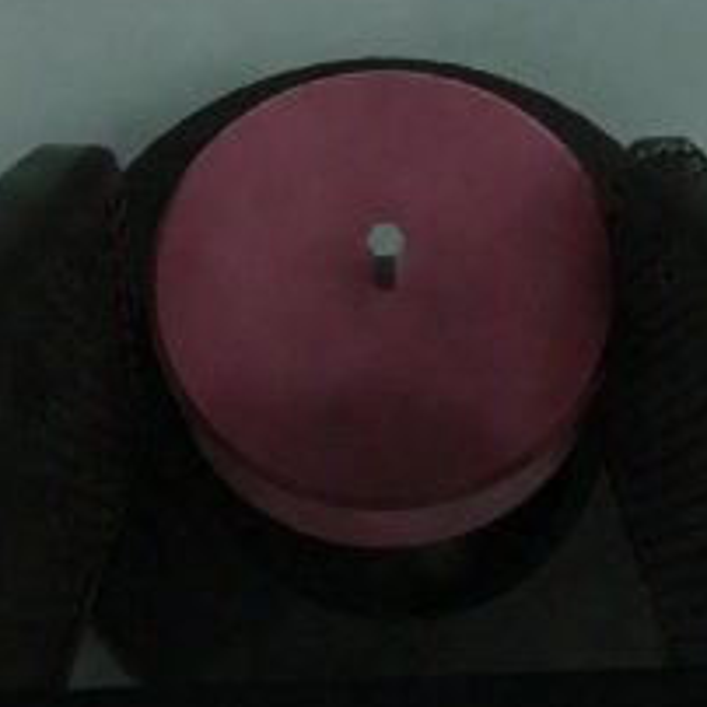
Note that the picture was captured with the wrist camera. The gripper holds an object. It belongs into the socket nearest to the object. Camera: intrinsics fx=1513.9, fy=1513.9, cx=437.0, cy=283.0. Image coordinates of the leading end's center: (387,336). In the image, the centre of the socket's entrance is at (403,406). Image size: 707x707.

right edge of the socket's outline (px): (607,410)
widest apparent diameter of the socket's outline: 420 px
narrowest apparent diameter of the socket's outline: 412 px
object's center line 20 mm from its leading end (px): (384,238)
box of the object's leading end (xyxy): [170, 144, 601, 549]
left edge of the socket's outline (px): (190,403)
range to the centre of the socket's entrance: 13.5 cm
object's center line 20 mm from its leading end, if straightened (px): (422,294)
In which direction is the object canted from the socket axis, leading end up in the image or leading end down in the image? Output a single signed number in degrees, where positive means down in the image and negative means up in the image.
12
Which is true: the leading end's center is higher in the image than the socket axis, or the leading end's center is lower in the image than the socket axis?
higher
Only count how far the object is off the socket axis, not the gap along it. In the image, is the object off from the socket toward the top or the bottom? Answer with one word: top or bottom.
top
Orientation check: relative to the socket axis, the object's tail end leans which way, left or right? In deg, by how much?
left, 8°
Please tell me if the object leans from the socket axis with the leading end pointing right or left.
right
